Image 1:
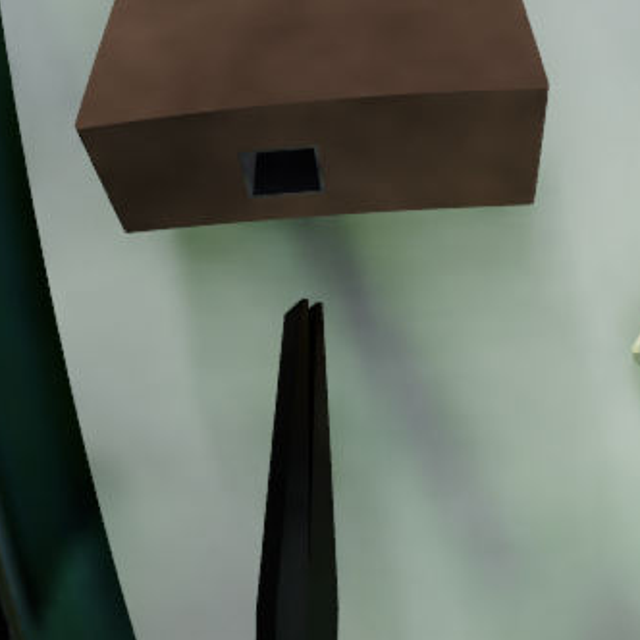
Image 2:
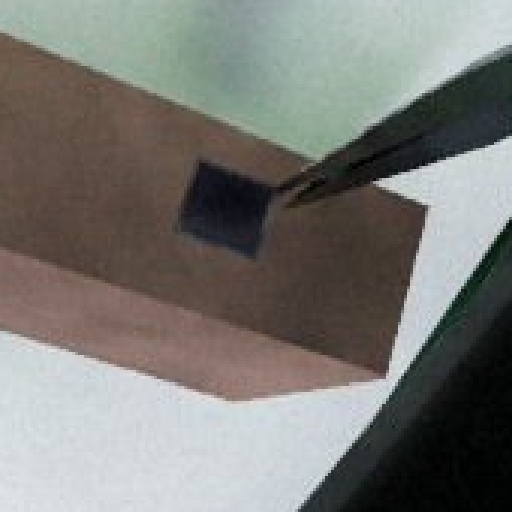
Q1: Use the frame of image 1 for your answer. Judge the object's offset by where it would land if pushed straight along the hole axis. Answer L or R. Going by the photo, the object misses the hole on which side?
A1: R

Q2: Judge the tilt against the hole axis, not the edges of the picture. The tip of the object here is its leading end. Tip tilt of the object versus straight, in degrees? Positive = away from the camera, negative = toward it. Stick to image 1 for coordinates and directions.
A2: -5.2°

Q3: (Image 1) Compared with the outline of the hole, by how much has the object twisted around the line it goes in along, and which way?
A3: Clockwise, 37.1°.

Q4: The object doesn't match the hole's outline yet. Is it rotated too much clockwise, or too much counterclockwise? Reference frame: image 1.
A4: It's rotated too much clockwise.

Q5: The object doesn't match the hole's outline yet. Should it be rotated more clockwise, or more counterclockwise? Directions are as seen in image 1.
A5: It should be rotated more counterclockwise.

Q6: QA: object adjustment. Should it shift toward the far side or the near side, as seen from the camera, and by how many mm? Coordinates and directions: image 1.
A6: Far side, 3.8 mm

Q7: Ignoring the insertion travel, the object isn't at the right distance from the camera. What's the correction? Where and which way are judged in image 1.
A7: Move it farther from the camera.
